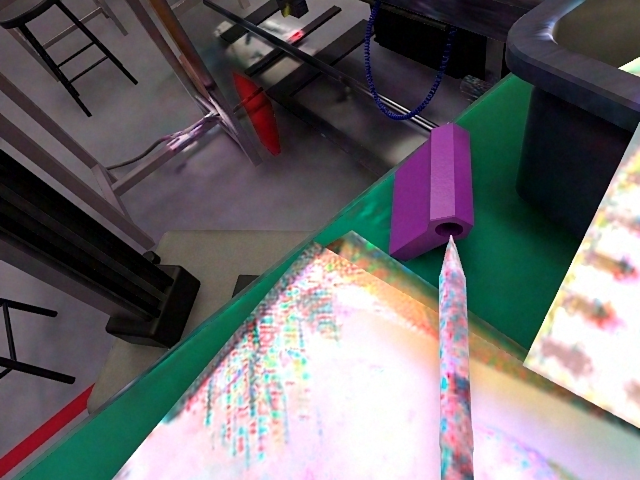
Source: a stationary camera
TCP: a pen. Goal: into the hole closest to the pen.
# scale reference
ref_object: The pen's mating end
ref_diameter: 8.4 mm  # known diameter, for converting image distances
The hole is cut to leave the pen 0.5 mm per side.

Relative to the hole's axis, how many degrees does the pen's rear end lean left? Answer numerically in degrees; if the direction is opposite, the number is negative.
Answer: -1

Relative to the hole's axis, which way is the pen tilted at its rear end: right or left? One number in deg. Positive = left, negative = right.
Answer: -1

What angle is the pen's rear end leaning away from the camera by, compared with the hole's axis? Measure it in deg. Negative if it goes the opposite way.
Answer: 4

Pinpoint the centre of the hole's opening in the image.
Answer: (448, 229)

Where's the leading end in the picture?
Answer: (451, 235)

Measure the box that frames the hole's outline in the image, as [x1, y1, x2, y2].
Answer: [435, 222, 463, 236]

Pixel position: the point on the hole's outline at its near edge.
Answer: (448, 222)

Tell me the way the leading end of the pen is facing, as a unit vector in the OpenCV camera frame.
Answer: [0.12, -0.89, 0.44]

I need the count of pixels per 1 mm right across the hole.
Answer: 3.0

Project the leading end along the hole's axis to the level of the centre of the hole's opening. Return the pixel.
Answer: (451, 229)

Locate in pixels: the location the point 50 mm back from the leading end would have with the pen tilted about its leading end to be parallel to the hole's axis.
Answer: (453, 383)
